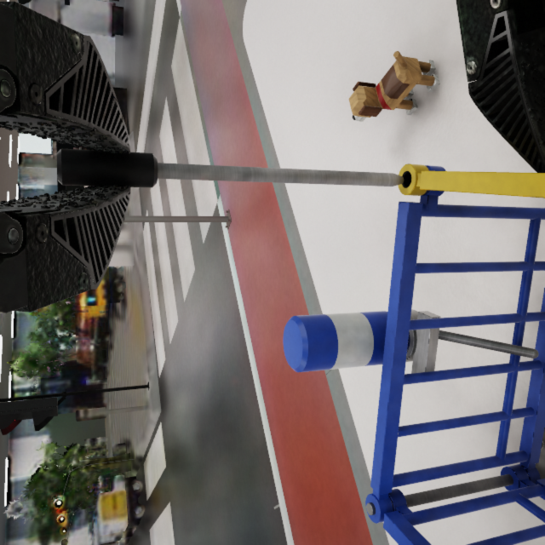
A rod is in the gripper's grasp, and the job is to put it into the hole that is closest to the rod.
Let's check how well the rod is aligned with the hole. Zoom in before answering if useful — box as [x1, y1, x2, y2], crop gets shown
[340, 120, 440, 220]
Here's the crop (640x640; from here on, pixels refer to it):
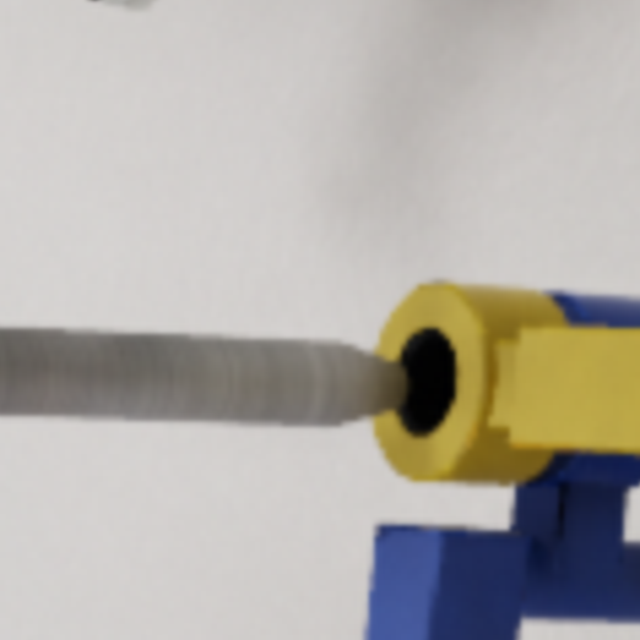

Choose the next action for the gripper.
Move the rod 2 mm nearer to the camera. Then push it straight in.

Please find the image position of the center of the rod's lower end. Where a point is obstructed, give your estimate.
[394, 386]

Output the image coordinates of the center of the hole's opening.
[424, 382]

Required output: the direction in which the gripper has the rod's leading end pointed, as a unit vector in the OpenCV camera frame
[0.94, -0.03, 0.34]

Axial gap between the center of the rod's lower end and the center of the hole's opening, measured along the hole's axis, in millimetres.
1 mm

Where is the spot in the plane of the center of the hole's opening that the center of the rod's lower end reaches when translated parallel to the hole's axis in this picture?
[410, 387]

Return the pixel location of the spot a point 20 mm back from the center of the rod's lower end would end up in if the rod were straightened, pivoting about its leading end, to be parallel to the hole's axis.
[151, 373]
